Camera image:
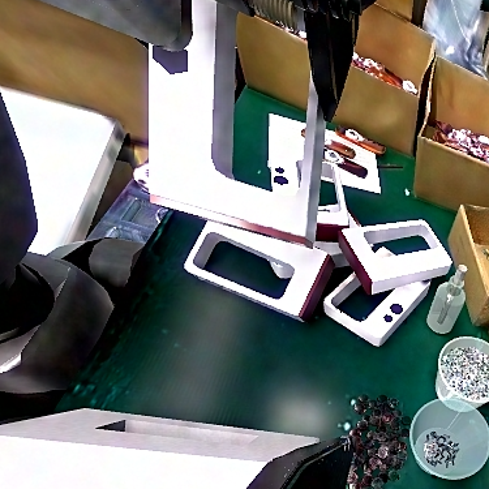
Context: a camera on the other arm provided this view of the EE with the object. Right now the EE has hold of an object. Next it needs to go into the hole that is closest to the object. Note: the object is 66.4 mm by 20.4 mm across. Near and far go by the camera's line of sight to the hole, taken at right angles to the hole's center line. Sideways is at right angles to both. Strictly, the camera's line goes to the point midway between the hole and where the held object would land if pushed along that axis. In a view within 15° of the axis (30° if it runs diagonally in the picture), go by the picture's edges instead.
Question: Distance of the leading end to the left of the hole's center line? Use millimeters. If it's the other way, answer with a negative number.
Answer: -11.8
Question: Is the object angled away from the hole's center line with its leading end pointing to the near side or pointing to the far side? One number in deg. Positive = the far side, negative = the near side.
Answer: 7.9
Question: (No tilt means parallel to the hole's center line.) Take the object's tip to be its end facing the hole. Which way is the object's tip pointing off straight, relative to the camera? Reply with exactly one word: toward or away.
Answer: away
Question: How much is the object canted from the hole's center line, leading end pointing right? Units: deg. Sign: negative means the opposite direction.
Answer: 5.0
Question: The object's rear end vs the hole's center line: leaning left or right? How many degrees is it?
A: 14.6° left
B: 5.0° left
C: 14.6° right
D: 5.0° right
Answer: B
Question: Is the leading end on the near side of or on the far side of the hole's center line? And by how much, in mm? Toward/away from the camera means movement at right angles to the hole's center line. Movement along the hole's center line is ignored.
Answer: Can't tell exactly from this view: somewhere between 28.0 mm to the near side and 17.0 mm to the near side. I'd look again from closer, or from another side.
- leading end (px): [240, 228]
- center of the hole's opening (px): [185, 432]
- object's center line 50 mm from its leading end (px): [245, 117]
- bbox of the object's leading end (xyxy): [150, 202, 312, 249]
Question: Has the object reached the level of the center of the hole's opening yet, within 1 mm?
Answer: no
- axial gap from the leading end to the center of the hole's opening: 118.6 mm
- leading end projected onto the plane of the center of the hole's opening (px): [211, 444]
